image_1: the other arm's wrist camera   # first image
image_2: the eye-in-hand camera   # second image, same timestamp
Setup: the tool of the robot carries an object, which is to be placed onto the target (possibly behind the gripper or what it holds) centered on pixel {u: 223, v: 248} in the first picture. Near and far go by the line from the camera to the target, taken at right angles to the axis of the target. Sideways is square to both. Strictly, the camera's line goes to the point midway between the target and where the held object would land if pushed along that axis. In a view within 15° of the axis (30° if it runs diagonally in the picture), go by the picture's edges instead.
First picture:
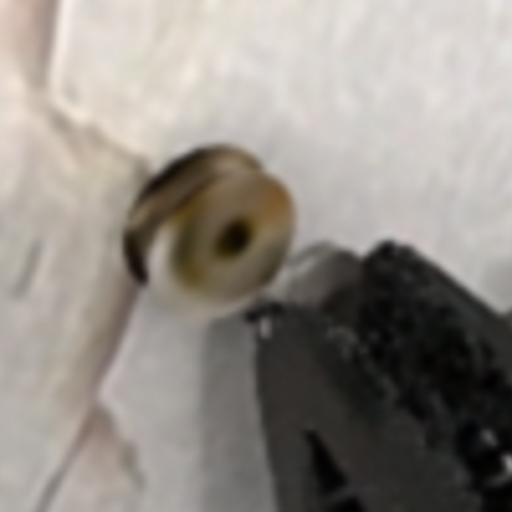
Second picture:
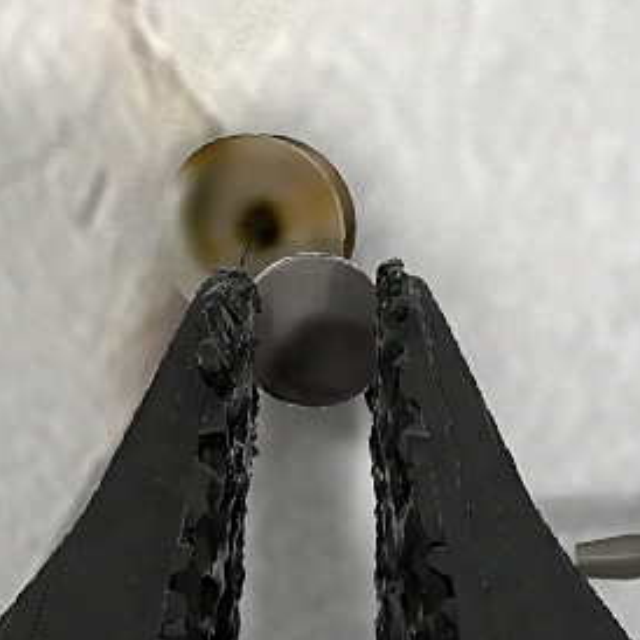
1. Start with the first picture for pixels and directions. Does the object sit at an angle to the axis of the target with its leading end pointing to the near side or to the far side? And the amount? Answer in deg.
Near side, 6°
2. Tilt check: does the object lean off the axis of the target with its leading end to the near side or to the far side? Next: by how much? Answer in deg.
Near side, 6°
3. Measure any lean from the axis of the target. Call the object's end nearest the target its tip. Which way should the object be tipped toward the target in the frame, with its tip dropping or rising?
rising
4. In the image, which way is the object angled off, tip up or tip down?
Tip down
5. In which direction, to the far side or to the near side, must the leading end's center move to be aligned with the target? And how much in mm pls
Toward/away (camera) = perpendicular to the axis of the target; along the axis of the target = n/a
Near side, 13.3 mm
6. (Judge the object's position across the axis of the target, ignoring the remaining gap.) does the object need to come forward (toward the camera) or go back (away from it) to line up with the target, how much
forward, 13.3 mm
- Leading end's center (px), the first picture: [305, 297]
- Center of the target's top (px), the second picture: [246, 232]
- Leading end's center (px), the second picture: [313, 326]
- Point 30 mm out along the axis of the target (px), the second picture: [140, 268]
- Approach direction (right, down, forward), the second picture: [0.30, 0.01, 0.95]
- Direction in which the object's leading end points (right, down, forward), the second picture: [0.07, 0.04, 1.00]
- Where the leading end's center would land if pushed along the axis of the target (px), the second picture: [324, 316]
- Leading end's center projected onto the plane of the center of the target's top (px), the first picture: [286, 277]
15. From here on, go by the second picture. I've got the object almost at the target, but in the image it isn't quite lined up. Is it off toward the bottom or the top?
bottom
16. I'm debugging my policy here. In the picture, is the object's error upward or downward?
Downward
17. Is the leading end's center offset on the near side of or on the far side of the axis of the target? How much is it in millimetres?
Near side, 3.1 mm
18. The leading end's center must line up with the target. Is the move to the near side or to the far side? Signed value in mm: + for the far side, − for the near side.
3.1
